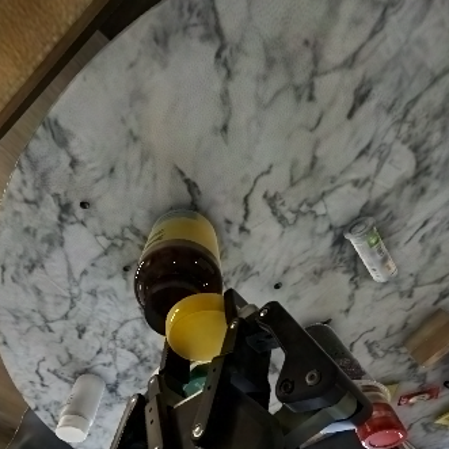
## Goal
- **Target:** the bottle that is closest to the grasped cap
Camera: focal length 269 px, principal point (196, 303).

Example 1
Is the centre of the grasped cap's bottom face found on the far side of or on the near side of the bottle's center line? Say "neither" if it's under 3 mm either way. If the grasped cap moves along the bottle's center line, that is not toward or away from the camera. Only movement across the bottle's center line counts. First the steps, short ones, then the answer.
Leading end at (204, 323), bottle at (175, 314)
Gap along the axis ≈ 12.0 mm
Pushed straight on, it lands at (204, 313)
Its miss has a component of 1.8 px to the near side
Scale that way ≈ 1.05 px/mm
Offset = 1.8 / 1.05 = 1.7 mm
=> neither
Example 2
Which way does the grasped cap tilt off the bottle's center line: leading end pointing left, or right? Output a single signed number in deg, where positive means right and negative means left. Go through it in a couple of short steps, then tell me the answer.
Leading end at (204, 323)
10 mm back along its center line: (205, 333)
If it were straight, that would be at (205, 332)
The difference has a component of 1.0 px right
At about 1.42 px/mm, that's 1.0 / 1.42 = 0.7 mm
Its tail end leans asin(0.7 / 10) = 4° that way, so its leading end points left
=> -4
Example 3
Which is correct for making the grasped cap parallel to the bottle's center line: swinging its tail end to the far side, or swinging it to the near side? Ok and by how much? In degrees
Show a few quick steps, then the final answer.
Leading end at (204, 323)
10 mm back along its center line: (205, 333)
If it were straight, that would be at (205, 332)
The difference has a component of 1.1 px to the far side
At about 1.1 px/mm, that's 1.1 / 1.1 = 1.0 mm
Its tail end leans asin(1.0 / 10) = 6° that way, so its leading end points to the near side
=> near side, 6°
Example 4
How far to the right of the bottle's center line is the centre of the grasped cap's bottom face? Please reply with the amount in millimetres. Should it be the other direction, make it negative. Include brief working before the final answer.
Leading end at (204, 323), bottle at (175, 314)
Gap along the axis ≈ 12.0 mm
Pushed straight on, it lands at (204, 313)
Its miss has a component of 28.3 px right
Scale that way ≈ 1.3 px/mm
Offset = 28.3 / 1.3 = 21.8 mm
=> 21.8
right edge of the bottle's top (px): (208, 315)
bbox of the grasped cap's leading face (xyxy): [166, 292, 242, 348]
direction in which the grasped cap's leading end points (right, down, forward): [-0.07, -0.64, 0.77]
